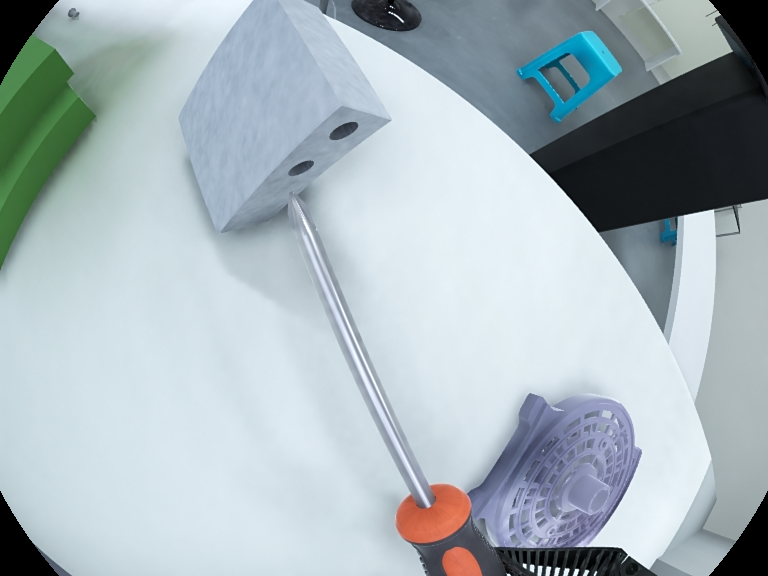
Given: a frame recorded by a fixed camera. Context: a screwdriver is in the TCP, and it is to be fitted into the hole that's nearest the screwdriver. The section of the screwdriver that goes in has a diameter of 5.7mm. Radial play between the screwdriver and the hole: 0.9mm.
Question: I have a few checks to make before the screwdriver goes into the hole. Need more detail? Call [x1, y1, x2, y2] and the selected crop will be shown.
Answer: [190, 120, 400, 330]
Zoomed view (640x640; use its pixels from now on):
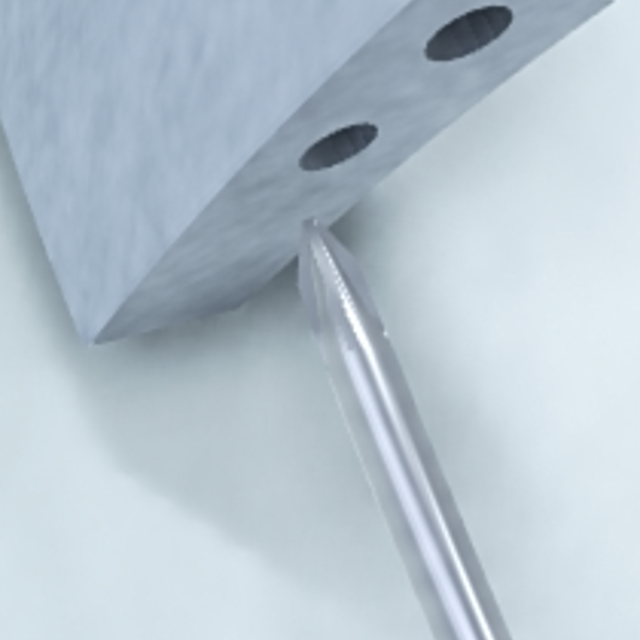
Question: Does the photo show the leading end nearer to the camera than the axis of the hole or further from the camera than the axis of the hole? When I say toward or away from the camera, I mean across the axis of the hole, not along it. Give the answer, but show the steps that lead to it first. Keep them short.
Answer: Leading end at (308, 221), hole at (338, 147)
Gap along the axis ≈ 5.9 mm
Pushed straight in, it lands at (281, 162)
Its miss has a component of 12.1 px nearer to the camera
Scale that way ≈ 4.32 px/mm
Offset = 12.1 / 4.32 = 2.8 mm
Answer: nearer
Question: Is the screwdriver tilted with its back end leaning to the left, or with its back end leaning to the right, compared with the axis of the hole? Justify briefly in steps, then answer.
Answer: Leading end at (308, 221)
30 mm back along its center line: (440, 563)
If it were straight, that would be at (470, 548)
The difference has a component of 32.0 px to the left
At about 12.65 px/mm, that's 32.0 / 12.65 = 2.5 mm
Its back end leans asin(2.5 / 30) = 5° that way, so its leading end points to the right
Answer: left
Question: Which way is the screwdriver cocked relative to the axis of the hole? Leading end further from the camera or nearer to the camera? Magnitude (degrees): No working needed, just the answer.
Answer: further, 5 degrees
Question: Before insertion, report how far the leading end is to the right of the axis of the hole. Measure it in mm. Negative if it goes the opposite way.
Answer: -4.9
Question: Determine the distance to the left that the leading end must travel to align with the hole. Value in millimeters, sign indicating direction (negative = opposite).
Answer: -4.9
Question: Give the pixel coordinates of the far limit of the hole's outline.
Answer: (344, 161)
